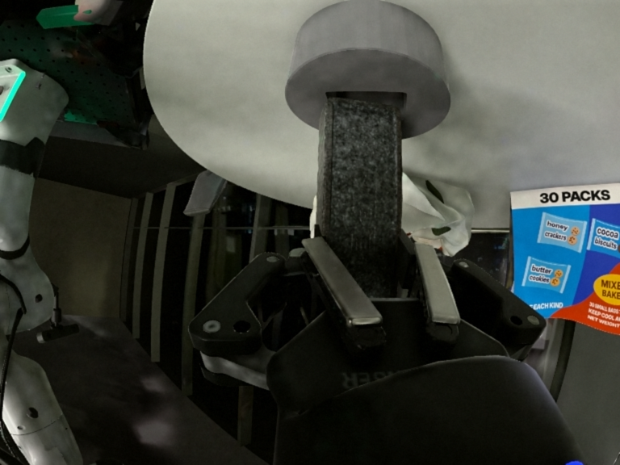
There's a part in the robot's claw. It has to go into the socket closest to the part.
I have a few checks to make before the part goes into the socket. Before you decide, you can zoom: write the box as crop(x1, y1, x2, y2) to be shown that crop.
crop(250, 10, 550, 310)
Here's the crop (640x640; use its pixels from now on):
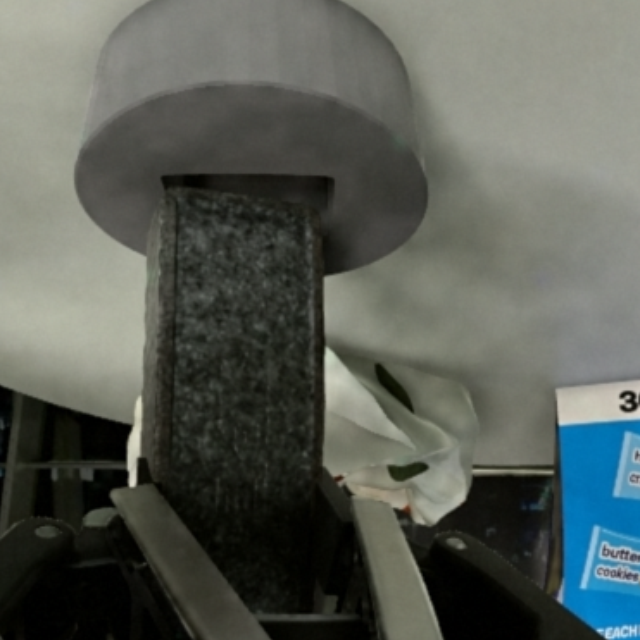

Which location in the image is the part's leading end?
(230, 213)

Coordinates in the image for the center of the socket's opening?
(250, 205)

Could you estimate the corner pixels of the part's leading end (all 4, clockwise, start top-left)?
(167, 182), (317, 204), (281, 239), (151, 225)

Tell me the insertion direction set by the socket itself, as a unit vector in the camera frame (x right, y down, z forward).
[0.11, -0.99, 0.11]

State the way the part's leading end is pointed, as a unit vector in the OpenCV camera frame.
[0.04, -1.00, -0.02]

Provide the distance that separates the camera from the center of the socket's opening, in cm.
19.1 cm

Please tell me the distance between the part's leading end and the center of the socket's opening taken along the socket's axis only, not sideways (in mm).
3.7

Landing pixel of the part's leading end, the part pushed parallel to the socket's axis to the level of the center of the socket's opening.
(231, 203)

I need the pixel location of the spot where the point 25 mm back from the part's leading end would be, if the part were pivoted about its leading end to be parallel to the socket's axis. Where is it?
(226, 282)

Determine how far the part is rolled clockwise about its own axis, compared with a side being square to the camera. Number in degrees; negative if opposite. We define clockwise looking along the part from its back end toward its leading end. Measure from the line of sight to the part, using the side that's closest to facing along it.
16

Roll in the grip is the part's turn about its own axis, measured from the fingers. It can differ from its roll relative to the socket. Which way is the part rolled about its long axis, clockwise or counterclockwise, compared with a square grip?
clockwise

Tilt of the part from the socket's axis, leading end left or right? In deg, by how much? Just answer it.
3 degrees left

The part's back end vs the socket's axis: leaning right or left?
right

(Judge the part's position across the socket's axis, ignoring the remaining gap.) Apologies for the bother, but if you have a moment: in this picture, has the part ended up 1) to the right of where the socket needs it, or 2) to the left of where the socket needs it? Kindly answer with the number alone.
2

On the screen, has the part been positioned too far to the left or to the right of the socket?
It has been positioned too far to the left.

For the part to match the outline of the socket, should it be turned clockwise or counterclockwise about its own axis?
counterclockwise

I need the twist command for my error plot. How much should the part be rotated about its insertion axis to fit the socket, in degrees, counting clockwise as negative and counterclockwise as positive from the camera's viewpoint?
21°

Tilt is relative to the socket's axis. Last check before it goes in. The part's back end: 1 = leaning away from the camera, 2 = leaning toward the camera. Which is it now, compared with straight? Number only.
1

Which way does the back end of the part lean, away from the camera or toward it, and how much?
Away from the camera, 8 degrees.

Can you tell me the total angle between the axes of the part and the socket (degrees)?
9
